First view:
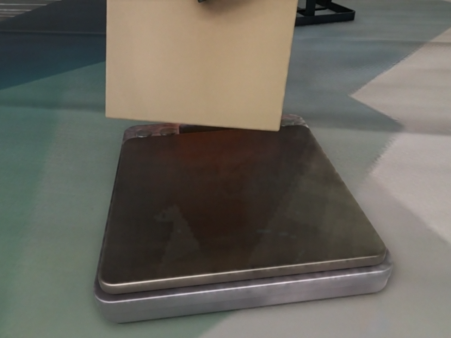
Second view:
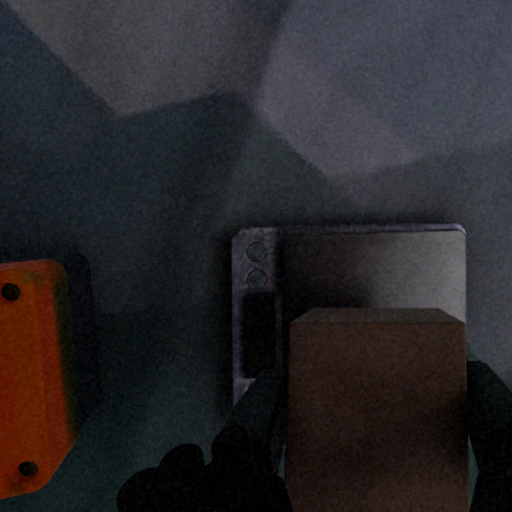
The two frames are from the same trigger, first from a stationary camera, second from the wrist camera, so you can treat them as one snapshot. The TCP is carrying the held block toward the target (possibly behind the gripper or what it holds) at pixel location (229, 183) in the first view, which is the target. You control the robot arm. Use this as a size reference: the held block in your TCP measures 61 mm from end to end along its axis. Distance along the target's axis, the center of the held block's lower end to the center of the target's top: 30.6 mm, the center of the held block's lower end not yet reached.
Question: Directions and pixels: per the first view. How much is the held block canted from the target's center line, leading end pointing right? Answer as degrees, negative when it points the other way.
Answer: -8
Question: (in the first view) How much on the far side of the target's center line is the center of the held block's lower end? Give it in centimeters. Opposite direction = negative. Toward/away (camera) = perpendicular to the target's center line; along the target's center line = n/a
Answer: 1.05
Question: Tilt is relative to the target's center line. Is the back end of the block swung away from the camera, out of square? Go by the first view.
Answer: Yes
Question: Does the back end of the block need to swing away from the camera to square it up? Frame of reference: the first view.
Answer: No
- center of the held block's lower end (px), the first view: (193, 110)
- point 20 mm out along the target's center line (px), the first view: (228, 143)
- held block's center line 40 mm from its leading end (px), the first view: (201, 7)
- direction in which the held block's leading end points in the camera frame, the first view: [-0.10, 0.95, 0.30]
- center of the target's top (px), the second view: (380, 326)
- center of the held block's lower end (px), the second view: (376, 375)
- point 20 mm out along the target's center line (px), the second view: (392, 337)
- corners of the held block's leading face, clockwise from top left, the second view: (312, 307), (439, 307), (441, 444), (308, 446)
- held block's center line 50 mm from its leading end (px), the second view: (377, 408)
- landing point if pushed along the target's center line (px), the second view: (359, 353)
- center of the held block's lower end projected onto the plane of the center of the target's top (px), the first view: (198, 171)
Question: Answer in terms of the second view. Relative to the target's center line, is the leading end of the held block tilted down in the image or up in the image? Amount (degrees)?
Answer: down, 9°
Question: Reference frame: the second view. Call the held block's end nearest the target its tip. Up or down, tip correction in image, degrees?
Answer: Up 9°
